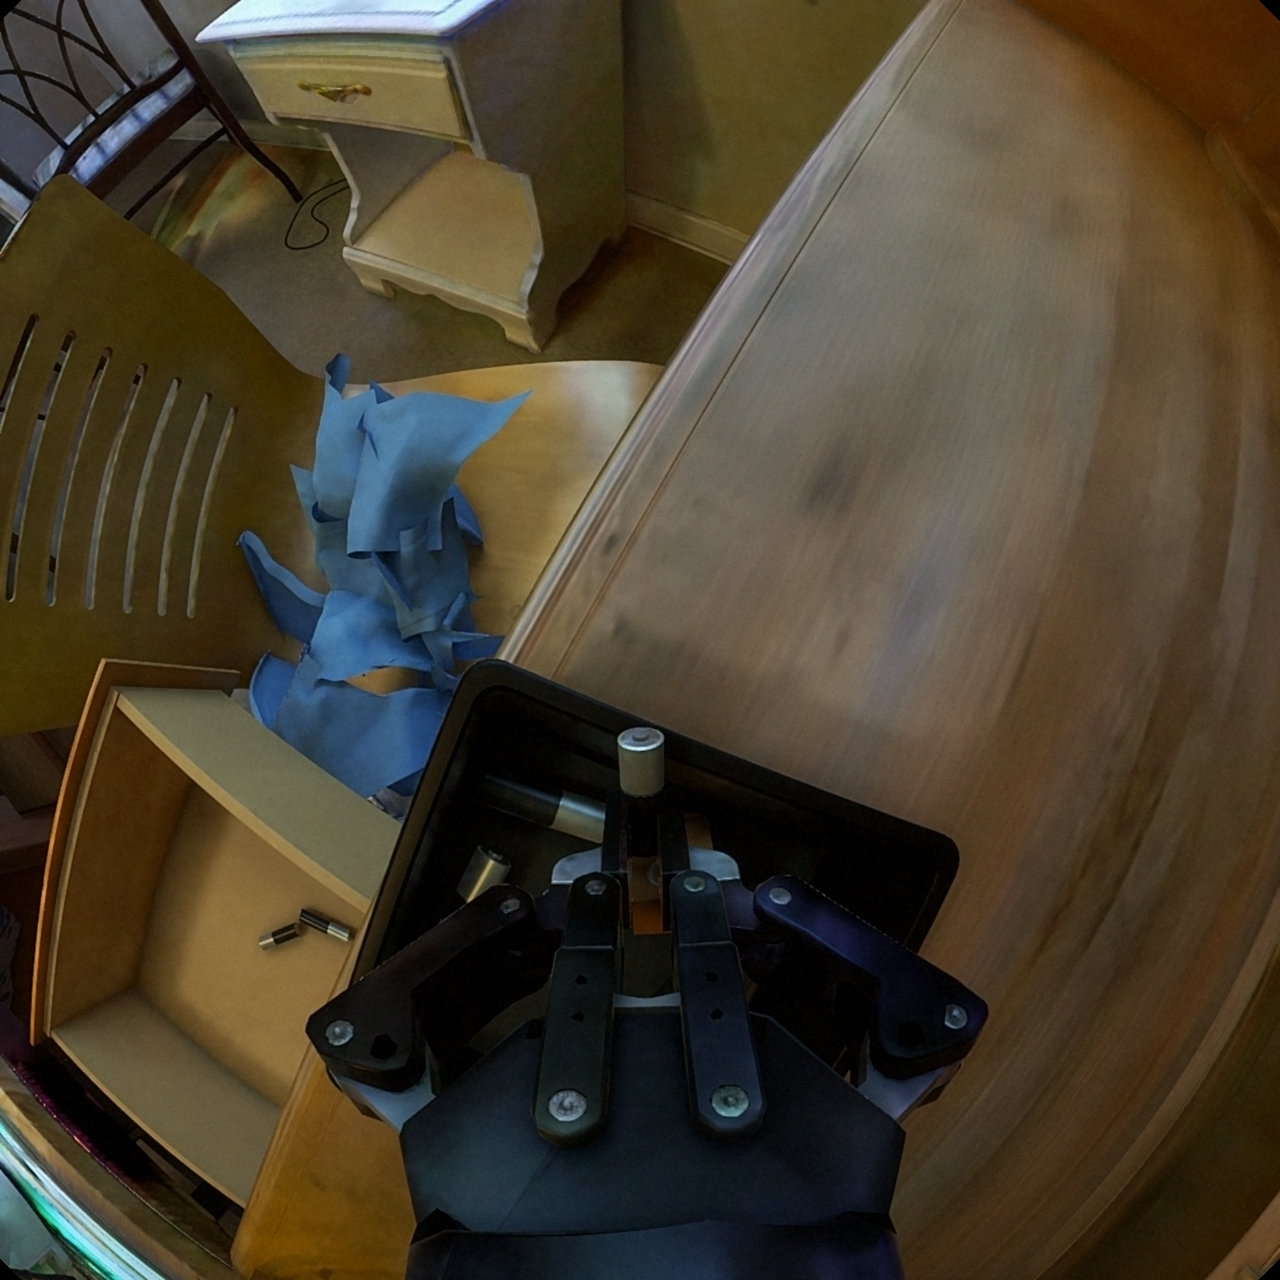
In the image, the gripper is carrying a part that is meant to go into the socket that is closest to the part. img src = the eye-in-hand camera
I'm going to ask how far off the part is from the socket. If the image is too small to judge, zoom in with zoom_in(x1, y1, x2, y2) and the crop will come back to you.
zoom_in(530, 730, 740, 940)
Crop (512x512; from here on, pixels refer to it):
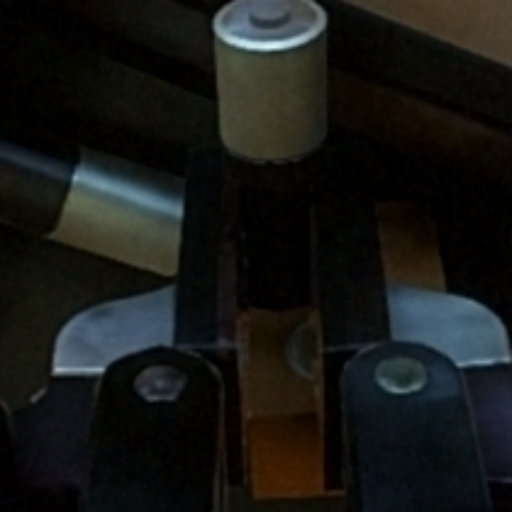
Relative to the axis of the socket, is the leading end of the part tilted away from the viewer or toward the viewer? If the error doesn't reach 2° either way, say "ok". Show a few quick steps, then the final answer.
Leading end at (280, 286)
30 mm back along its center line: (273, 107)
If it were straight, that would be at (273, 109)
The difference has a component of 2.0 px away from the viewer
At about 6.06 px/mm, that's 2.0 / 6.06 = 0.3 mm
Its rear end leans asin(0.3 / 30) = 1° that way, so its leading end points toward the viewer
Answer: ok
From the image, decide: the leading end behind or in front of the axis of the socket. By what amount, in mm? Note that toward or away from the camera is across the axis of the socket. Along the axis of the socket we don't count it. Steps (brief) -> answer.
Leading end at (280, 286), socket at (348, 347)
Gap along the axis ≈ 9.9 mm
Pushed straight in, it lands at (281, 335)
Its miss has a component of 13.5 px away from the viewer
Scale that way ≈ 6.0 px/mm
Offset = 13.5 / 6.0 = 2.2 mm
Answer: Behind, 2.2 mm
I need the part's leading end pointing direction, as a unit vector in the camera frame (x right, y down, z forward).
[0.03, 0.87, 0.49]
